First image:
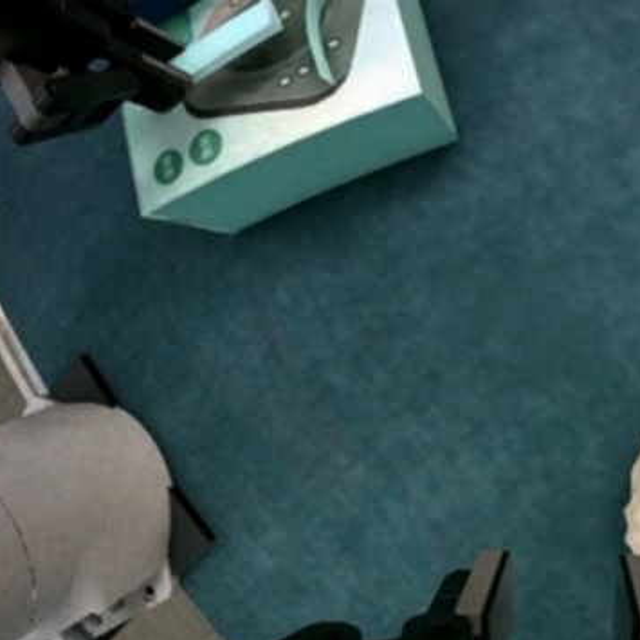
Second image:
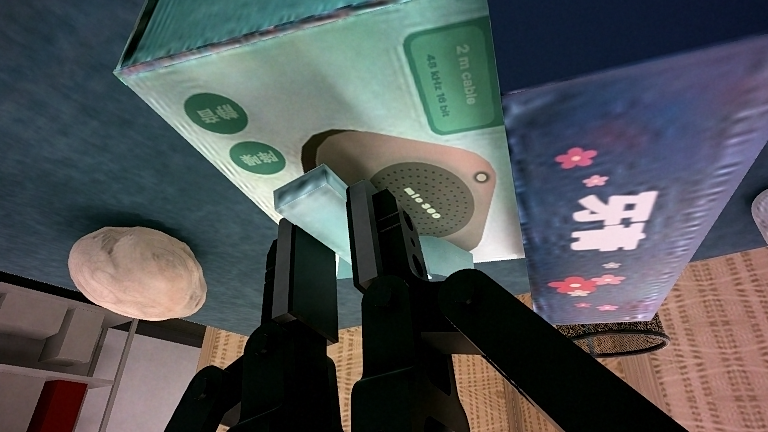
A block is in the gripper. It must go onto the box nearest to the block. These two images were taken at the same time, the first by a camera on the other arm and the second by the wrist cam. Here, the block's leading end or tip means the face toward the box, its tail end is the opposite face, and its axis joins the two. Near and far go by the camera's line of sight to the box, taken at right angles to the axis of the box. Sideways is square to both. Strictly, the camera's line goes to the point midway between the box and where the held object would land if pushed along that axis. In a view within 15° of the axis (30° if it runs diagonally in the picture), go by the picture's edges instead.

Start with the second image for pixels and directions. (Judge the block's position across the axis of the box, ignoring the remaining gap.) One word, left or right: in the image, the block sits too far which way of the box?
left
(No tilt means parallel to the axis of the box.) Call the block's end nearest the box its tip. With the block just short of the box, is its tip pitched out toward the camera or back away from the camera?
Back away from the camera
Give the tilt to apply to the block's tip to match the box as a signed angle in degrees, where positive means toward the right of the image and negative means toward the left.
+12°
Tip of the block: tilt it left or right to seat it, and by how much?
Right by 12°
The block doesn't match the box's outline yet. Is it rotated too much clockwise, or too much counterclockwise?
It's rotated too much counterclockwise.
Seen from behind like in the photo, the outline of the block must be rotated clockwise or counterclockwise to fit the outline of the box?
clockwise
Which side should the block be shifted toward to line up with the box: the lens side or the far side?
the far side
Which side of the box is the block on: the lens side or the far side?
the lens side
